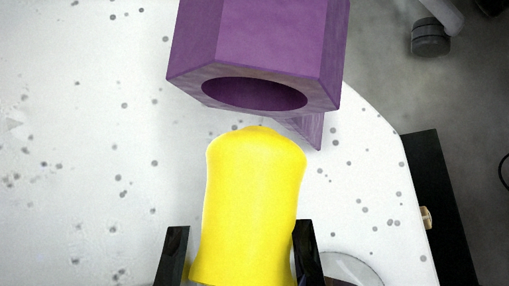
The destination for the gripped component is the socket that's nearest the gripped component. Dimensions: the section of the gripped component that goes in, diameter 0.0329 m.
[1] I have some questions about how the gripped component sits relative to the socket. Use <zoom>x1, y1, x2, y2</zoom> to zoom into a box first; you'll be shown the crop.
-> <zoom>90, 6, 370, 286</zoom>
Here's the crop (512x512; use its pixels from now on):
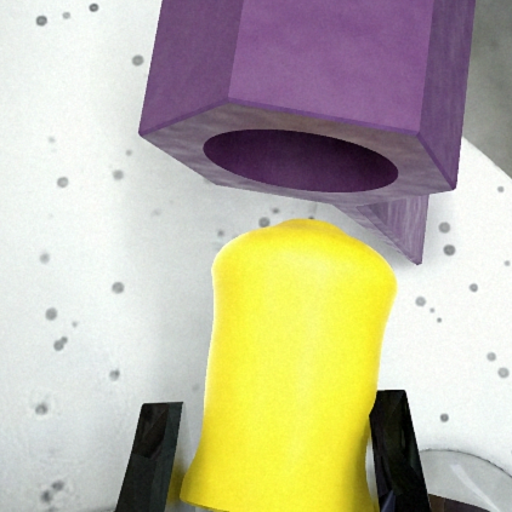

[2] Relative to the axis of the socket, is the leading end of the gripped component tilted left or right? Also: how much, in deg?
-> 0°

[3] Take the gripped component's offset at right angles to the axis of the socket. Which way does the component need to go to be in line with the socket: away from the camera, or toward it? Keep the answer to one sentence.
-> It needs to go toward the camera.

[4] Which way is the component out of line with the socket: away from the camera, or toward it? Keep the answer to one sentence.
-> It is out of line away from the camera.
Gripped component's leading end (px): (311, 222)
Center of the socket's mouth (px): (300, 164)
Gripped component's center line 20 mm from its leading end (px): (297, 333)
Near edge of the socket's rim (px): (303, 132)
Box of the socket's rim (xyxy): [202, 129, 398, 192]
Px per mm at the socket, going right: 5.6
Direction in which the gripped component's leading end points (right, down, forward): [0.13, -0.97, 0.19]
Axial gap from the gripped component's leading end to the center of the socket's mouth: 9.8 mm
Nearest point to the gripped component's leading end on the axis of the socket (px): (293, 217)
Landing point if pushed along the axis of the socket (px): (319, 170)
